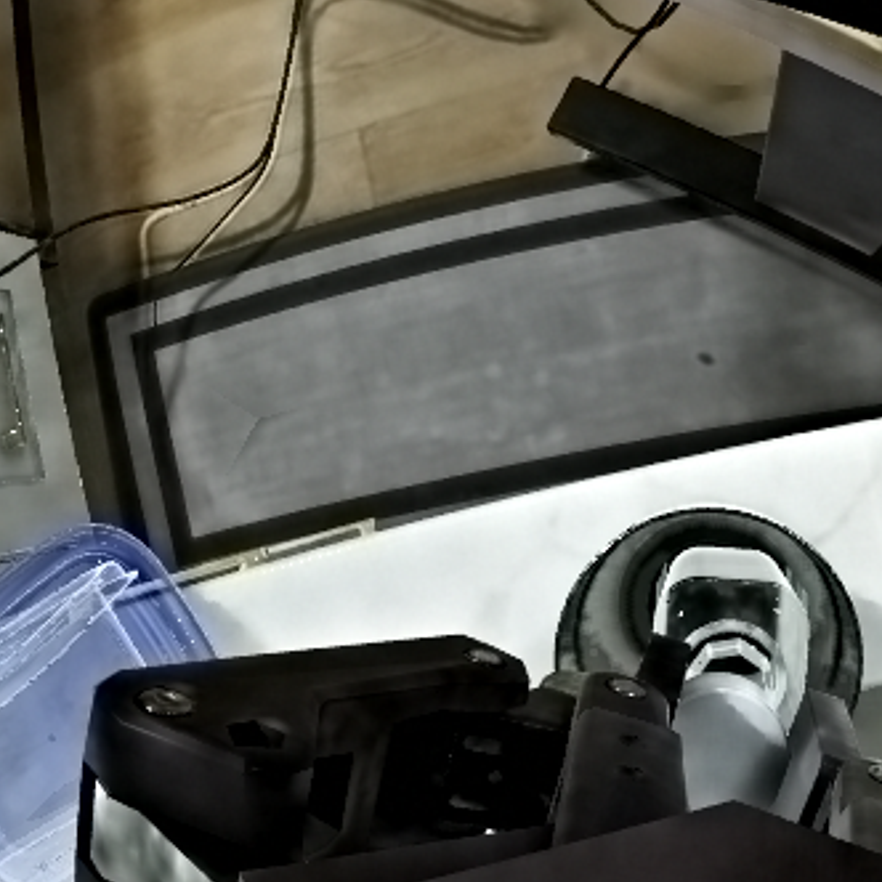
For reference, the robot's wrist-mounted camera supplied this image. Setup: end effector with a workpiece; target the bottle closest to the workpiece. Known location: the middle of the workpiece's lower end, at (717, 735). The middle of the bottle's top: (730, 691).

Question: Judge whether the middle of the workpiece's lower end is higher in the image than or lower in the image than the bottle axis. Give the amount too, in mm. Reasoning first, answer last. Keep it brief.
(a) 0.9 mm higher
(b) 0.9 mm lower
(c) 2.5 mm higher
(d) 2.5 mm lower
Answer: Leading end at (717, 735), bottle at (730, 691)
Gap along the axis ≈ 25.0 mm
Pushed straight on, it lands at (716, 703)
Its miss has a component of 12.1 px toward the bottom of the picture
Scale that way ≈ 4.87 px/mm
Offset = 12.1 / 4.87 = 2.5 mm
Final answer: d
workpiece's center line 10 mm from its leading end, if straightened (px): (718, 750)
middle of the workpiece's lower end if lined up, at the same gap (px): (734, 722)
